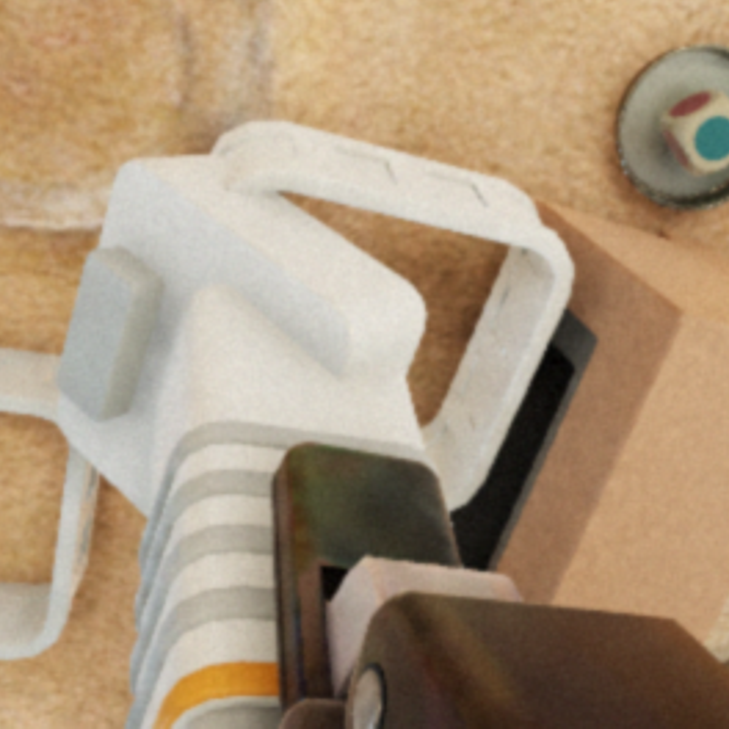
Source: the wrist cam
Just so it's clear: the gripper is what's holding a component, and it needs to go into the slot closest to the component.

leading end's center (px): [507, 360]
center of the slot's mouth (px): [484, 484]
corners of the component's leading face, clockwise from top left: [539, 219], [581, 275], [475, 502], [447, 429]
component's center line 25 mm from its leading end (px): [408, 342]
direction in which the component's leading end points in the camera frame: [0.90, 0.22, 0.38]
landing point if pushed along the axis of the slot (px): [523, 363]
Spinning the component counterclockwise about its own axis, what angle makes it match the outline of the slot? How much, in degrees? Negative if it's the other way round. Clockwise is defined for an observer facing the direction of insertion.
+7
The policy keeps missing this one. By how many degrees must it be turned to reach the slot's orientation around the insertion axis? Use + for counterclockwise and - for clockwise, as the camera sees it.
7°
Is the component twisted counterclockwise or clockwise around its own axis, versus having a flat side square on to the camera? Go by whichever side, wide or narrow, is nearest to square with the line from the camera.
clockwise
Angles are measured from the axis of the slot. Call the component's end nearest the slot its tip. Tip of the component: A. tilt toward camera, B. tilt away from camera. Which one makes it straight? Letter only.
B
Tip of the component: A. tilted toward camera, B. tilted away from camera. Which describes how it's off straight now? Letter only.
A
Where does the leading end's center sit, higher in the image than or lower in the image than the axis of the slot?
higher
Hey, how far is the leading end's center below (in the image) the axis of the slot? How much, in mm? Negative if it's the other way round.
-28.9
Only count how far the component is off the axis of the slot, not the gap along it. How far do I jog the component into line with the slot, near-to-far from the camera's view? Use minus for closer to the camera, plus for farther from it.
+8.4 mm
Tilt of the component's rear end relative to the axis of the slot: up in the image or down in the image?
down
